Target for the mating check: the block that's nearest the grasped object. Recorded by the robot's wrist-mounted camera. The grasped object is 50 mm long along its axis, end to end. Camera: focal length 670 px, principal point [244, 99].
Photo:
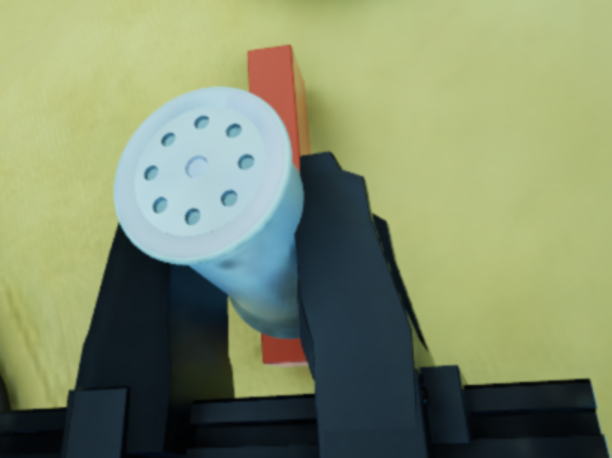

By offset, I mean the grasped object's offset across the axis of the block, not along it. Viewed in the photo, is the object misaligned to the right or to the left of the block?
Right

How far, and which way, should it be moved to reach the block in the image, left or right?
8.3 mm left

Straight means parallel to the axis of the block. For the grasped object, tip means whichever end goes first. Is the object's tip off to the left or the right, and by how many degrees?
The right, 7°

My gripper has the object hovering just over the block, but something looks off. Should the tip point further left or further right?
Further left.

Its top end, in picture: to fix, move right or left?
right

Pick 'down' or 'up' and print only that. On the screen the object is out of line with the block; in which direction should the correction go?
up

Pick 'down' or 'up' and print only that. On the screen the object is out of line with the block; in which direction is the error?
down

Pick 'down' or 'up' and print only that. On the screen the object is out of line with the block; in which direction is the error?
down

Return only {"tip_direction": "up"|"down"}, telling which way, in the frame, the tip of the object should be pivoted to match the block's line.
{"tip_direction": "up"}
